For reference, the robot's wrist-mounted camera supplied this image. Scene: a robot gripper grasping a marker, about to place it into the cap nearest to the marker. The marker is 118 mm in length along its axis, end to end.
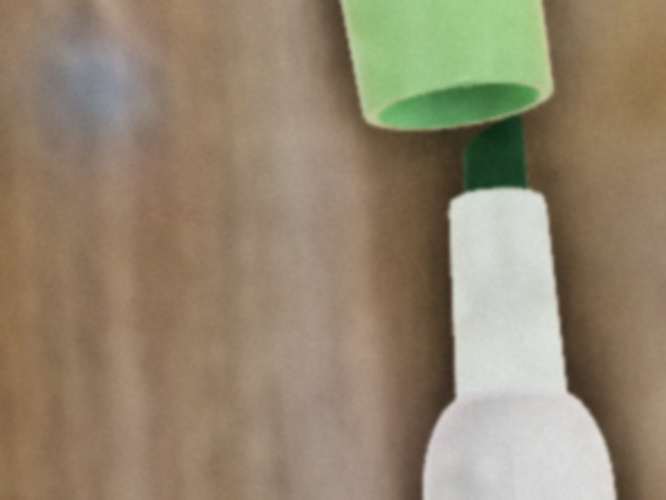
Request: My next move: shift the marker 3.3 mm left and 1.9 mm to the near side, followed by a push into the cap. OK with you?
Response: Not yet. Tilt the marker's back end 5° right, pivoting on its leading end. Then make that move, and slide it straight in.
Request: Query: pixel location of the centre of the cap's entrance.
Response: [459, 106]
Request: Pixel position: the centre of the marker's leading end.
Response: [501, 115]
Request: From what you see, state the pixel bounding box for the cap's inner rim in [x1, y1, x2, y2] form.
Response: [377, 83, 539, 127]
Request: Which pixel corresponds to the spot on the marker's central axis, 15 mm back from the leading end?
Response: [515, 298]
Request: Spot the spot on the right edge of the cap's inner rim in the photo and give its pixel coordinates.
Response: [540, 93]
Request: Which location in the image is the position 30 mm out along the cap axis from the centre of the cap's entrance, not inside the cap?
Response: [519, 470]
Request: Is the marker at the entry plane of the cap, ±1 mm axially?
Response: Yes
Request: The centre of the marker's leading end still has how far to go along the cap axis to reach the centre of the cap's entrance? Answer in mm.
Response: 0.9 mm
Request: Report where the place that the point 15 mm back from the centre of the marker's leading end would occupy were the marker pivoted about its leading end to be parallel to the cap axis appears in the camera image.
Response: [531, 296]
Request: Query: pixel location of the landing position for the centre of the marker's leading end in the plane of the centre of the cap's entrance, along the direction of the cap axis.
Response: [500, 105]
